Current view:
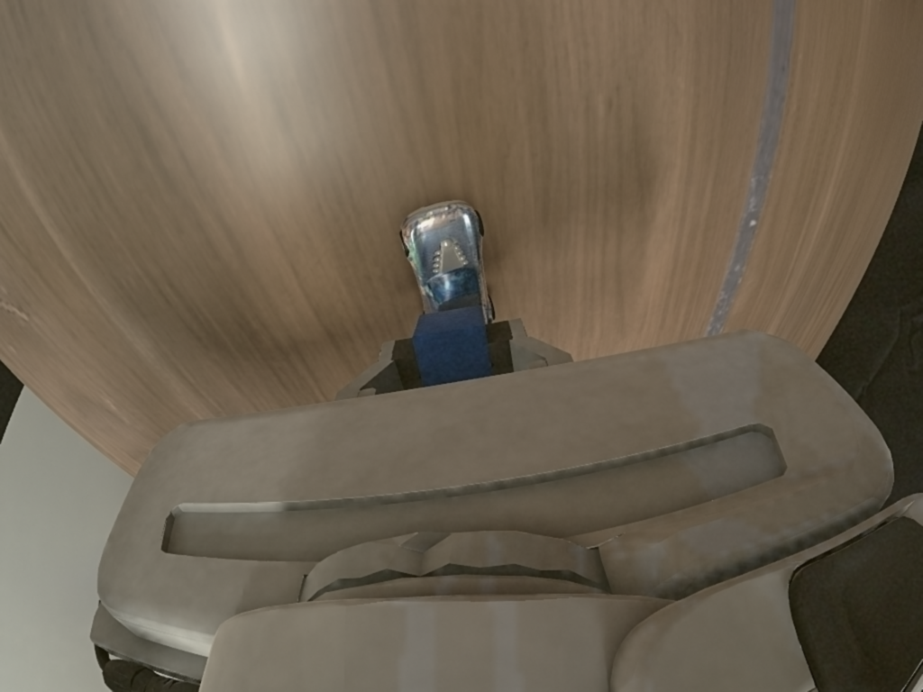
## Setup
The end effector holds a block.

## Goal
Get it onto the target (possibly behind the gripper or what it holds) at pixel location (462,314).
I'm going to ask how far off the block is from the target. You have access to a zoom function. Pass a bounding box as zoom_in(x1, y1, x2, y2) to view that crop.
zoom_in(320, 230, 510, 420)
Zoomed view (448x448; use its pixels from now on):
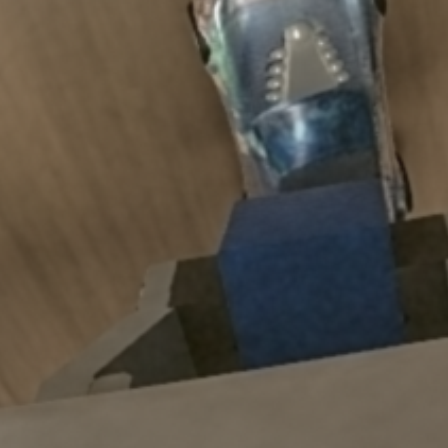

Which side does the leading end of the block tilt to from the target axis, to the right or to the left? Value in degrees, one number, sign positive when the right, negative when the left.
7

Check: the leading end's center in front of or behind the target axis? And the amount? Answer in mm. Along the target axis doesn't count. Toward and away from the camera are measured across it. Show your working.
Leading end at [319, 257], target at [335, 199]
Gap along the axis ≈ 17.9 mm
Pushed straight on, it lands at [294, 190]
Its miss has a component of 22.4 px toward the viewer
Scale that way ≈ 3.97 px/mm
Offset = 22.4 / 3.97 = 5.6 mm
Final answer: 5.6 mm in front

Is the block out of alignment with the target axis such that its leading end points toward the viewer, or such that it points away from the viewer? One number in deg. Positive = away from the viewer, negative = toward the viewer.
27

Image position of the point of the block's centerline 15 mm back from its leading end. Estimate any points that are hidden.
[317, 291]

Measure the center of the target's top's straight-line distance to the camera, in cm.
18.6 cm

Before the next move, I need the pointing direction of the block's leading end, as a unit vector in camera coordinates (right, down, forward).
[0.01, -0.37, 0.93]

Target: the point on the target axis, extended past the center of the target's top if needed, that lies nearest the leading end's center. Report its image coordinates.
[362, 265]

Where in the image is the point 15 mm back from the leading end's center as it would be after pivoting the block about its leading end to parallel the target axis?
[343, 321]
